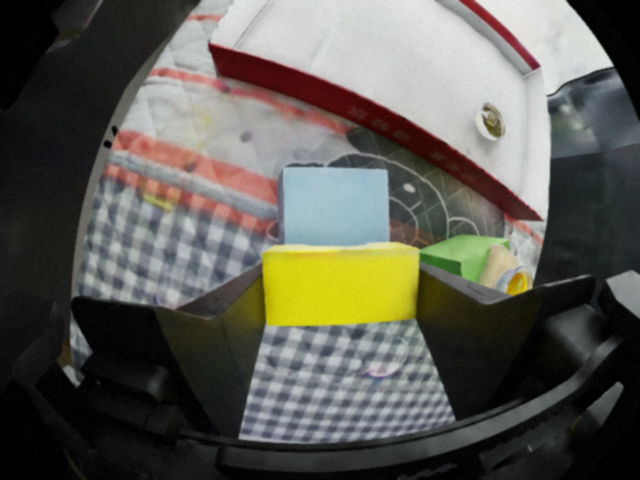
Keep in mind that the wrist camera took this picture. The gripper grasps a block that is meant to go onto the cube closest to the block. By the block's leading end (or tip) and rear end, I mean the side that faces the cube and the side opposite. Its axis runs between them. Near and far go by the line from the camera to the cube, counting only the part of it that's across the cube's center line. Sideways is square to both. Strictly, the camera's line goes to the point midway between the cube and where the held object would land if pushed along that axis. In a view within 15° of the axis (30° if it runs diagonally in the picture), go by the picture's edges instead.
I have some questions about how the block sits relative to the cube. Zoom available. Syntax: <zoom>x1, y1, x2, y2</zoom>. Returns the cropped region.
<zoom>150, 100, 480, 430</zoom>
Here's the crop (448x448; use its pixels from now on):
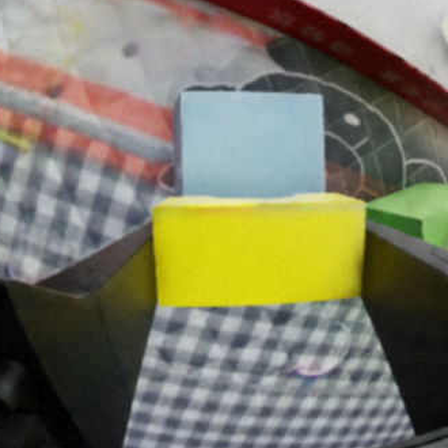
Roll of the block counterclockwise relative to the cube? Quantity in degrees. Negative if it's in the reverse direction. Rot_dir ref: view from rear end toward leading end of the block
-1
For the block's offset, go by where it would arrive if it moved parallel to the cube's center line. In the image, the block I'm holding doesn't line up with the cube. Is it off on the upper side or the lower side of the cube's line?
lower
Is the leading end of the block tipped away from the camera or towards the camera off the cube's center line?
away
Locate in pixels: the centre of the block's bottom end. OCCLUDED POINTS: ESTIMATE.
(254, 236)
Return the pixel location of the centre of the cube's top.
(258, 168)
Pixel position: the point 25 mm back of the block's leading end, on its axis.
(262, 255)
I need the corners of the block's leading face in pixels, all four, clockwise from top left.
(167, 196), (336, 192), (334, 270), (171, 277)
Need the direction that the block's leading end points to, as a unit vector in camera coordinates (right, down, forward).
[-0.02, -0.08, 1.00]
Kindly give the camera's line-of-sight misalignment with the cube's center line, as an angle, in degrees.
17 degrees
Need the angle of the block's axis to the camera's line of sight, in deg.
13 degrees
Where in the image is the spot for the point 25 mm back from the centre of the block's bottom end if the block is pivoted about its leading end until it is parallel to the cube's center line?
(279, 254)
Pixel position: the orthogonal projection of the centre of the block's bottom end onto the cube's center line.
(271, 169)
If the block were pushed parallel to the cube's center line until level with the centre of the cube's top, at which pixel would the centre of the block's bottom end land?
(243, 228)
